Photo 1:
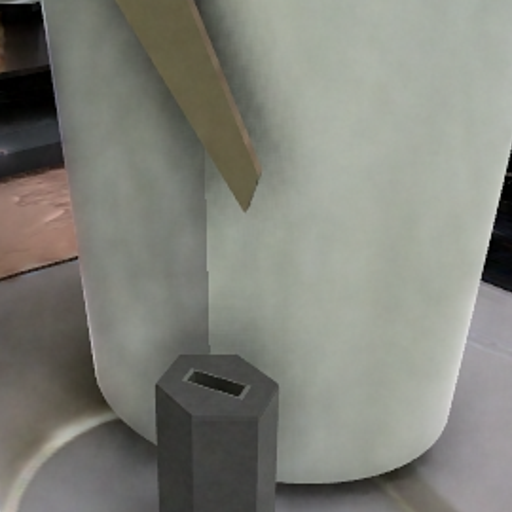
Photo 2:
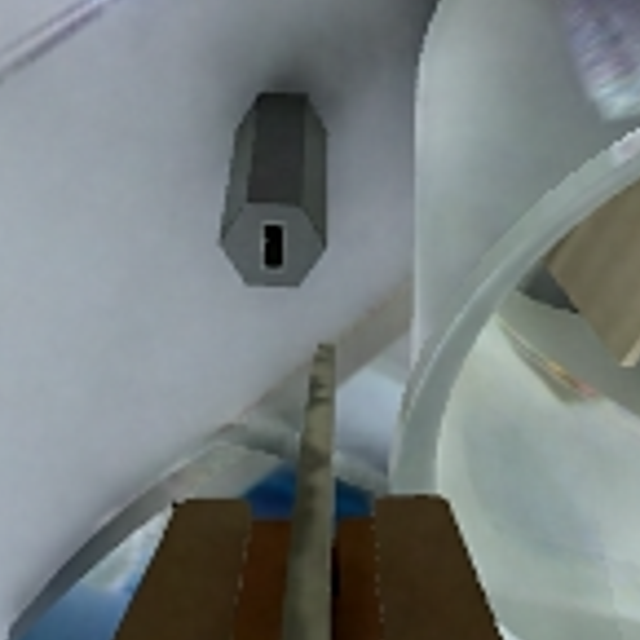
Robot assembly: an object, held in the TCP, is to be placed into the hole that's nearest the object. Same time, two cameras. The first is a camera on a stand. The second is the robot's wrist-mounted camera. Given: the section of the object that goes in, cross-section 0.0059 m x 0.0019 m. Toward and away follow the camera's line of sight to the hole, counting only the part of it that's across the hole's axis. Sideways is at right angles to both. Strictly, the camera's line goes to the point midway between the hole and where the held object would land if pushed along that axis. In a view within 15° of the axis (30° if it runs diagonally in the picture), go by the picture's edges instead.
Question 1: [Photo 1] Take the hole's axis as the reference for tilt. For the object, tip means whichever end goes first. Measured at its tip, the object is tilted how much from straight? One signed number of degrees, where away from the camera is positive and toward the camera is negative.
-7°

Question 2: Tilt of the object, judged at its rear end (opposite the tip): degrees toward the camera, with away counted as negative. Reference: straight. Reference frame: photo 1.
-7°

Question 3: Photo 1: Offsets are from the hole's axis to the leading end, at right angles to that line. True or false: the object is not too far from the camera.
False

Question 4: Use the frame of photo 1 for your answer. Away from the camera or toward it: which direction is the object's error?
Away from the camera.

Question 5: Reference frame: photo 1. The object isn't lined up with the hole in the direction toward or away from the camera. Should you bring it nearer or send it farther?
Nearer

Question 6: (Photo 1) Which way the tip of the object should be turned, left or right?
It should be turned to the left.

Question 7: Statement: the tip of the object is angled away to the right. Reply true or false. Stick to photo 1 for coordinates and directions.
true

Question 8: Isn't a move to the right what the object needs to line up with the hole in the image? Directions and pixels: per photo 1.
No
